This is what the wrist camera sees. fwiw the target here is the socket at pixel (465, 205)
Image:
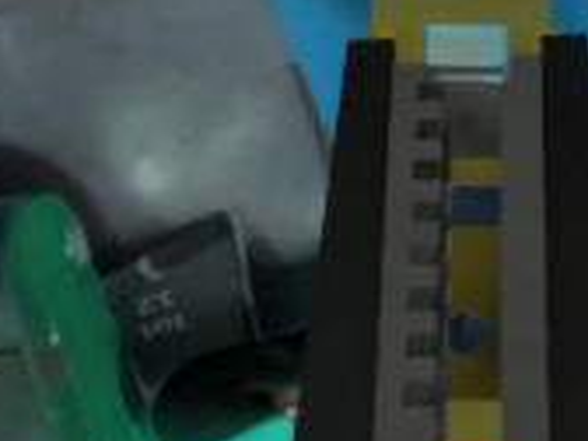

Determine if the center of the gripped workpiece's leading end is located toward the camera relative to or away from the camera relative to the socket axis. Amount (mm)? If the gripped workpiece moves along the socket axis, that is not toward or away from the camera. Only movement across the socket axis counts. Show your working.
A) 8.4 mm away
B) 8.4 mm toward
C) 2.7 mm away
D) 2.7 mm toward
Leading end at (472, 142), socket at (465, 205)
Gap along the axis ≈ 21.9 mm
Pushed straight in, it lands at (464, 285)
Its miss has a component of 79.7 px toward the camera
Scale that way ≈ 9.49 px/mm
Offset = 79.7 / 9.49 = 8.4 mm
Final answer: B
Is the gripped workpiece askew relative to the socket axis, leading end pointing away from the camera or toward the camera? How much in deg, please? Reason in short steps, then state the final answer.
If it were straight, the gripped workpiece would be seen about 35° from end-on
It's seen about 35° from end-on
Its tail end leans 35 - 35 = 0°
Final answer: 0 degrees
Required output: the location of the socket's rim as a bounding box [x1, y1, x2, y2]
[423, 184, 506, 226]
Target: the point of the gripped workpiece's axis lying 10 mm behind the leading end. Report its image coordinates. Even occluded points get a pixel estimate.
(475, 66)
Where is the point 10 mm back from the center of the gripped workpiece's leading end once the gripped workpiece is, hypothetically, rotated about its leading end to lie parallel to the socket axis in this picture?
(476, 66)
